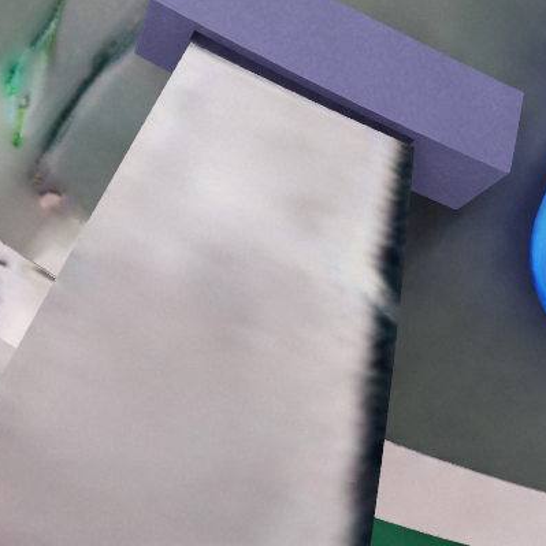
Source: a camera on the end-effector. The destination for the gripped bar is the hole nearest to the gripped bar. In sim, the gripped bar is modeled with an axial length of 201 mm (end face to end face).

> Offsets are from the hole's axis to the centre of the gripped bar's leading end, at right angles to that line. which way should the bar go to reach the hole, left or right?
left
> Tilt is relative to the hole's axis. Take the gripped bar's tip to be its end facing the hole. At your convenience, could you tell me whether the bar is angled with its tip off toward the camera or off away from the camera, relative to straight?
Away
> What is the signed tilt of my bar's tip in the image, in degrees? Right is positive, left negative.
-4°
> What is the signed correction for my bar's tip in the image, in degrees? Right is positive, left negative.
4°
